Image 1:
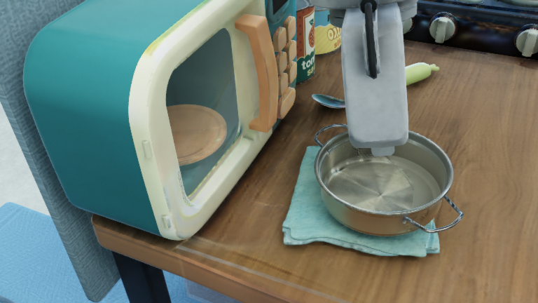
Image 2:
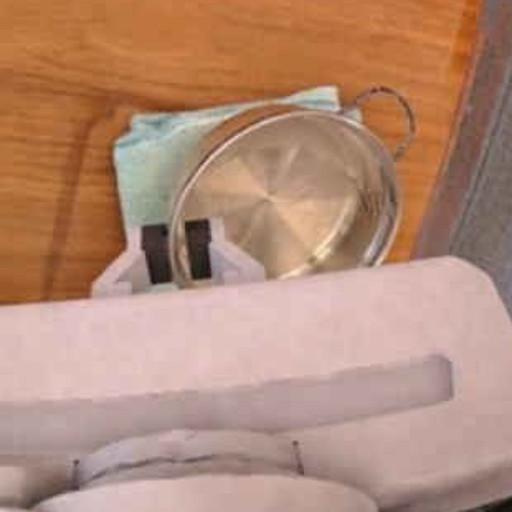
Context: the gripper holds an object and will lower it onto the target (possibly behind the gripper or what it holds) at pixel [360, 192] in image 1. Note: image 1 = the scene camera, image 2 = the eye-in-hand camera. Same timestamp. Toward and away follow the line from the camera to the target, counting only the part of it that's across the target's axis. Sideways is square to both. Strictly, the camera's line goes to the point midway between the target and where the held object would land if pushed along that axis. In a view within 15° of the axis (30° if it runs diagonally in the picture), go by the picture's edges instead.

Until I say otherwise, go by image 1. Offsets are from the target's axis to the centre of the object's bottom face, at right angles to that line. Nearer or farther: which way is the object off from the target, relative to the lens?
Nearer
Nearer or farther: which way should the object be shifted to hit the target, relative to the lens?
Farther
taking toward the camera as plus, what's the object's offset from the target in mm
+7 mm
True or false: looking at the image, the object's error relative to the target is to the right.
True
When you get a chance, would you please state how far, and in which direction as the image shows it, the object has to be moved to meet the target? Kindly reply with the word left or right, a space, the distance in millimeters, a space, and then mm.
left 15 mm
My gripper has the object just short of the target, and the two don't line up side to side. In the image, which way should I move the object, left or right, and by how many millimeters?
Left, 15 mm
